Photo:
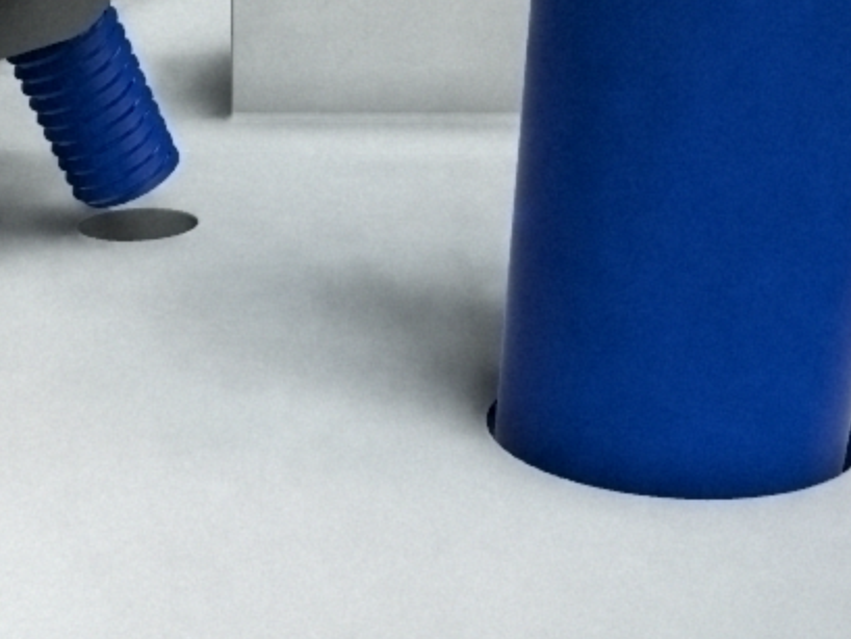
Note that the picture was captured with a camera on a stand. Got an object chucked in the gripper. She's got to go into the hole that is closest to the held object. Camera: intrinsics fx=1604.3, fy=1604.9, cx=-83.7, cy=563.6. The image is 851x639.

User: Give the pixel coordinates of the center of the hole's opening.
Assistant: (137, 222)
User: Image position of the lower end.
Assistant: (127, 176)
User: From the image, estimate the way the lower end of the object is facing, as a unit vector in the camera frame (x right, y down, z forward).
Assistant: [0.46, 0.70, 0.55]
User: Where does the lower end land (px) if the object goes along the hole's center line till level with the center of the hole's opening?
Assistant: (128, 231)
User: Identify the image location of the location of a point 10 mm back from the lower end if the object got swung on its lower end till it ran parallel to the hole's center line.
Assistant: (123, 36)
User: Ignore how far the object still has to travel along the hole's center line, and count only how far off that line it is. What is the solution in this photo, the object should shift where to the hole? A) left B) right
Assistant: B
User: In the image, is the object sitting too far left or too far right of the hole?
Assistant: Left
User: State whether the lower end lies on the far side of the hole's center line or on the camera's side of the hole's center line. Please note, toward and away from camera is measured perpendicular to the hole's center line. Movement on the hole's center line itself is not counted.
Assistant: Camera's side
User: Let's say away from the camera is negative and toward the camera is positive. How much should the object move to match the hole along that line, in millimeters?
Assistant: -2.2 mm
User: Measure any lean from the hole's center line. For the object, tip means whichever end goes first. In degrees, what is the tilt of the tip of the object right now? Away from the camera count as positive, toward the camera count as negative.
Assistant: +13°
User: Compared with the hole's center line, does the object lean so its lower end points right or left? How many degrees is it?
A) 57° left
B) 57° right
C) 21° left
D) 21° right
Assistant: D
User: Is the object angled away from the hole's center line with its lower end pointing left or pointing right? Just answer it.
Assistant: Right
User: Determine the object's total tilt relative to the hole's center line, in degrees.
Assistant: 25
